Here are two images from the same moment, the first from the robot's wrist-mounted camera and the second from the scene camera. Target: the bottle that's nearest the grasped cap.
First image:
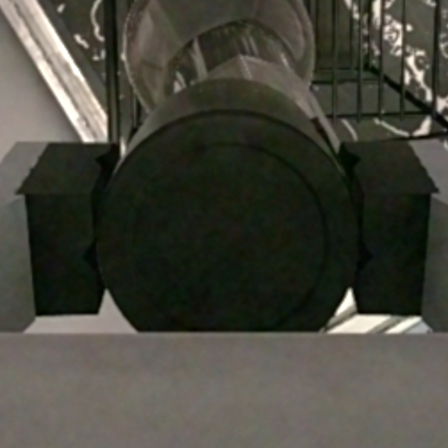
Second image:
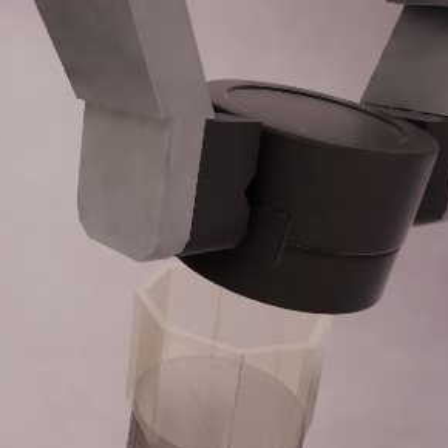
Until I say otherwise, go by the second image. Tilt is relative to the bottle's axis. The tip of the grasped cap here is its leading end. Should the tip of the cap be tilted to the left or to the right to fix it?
The tip should be tilted to the right.
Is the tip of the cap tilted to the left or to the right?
The tip is tilted to the left.
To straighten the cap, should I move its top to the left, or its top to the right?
Top to the left
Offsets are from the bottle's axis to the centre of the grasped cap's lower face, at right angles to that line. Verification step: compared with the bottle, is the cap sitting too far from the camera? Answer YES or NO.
YES
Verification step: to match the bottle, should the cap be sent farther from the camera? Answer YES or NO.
NO
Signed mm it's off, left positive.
-4 mm
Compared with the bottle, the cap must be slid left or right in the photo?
Left
